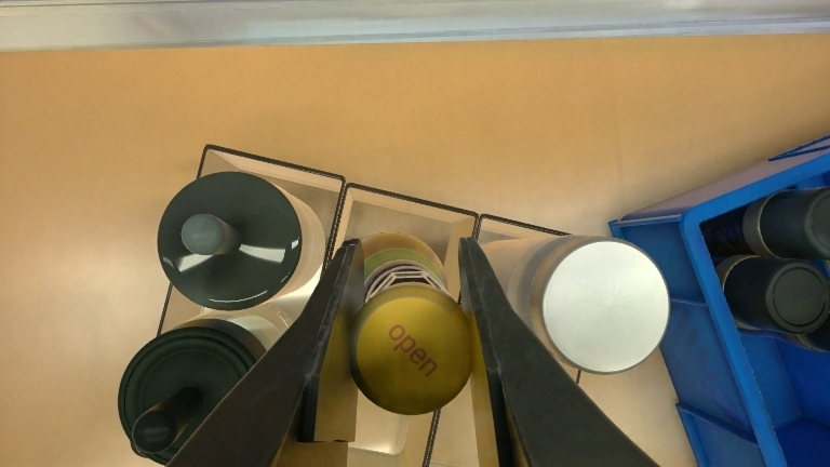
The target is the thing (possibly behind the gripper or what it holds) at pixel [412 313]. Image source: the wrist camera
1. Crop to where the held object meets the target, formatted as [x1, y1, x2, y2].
[300, 230, 490, 420]
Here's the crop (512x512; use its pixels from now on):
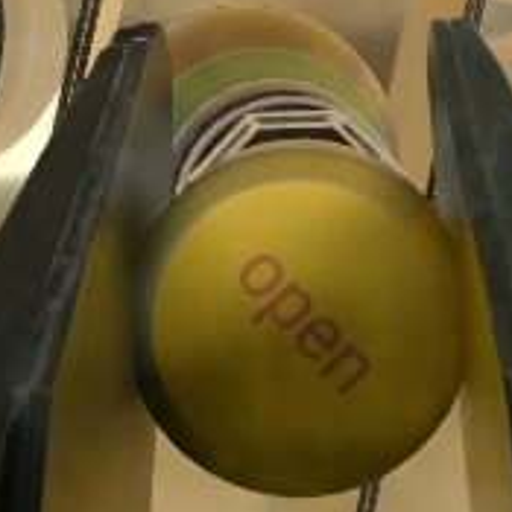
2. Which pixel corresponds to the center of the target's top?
x=302, y=225
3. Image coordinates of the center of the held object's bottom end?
x=301, y=298
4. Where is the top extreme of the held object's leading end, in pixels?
x=301, y=138
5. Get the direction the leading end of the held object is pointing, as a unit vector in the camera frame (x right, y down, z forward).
[0.02, 0.02, 1.00]
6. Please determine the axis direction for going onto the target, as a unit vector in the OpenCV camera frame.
[-0.11, 0.04, 0.99]
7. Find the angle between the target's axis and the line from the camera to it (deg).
9
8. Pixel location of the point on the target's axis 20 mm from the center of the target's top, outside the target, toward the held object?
x=323, y=251
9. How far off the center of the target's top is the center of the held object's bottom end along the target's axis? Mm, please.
Hard to tell when looking along the axis: roughly 8 to 24 mm. A look from the side would settle it.
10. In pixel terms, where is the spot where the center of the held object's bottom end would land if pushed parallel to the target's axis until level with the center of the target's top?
x=287, y=274
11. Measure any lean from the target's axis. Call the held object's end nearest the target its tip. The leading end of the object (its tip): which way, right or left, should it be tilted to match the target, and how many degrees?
Left, 7°
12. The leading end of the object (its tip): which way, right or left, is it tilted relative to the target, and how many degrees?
Right, 7°
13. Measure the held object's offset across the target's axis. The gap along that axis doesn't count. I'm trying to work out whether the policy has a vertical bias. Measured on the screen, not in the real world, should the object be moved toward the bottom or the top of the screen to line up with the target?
Top
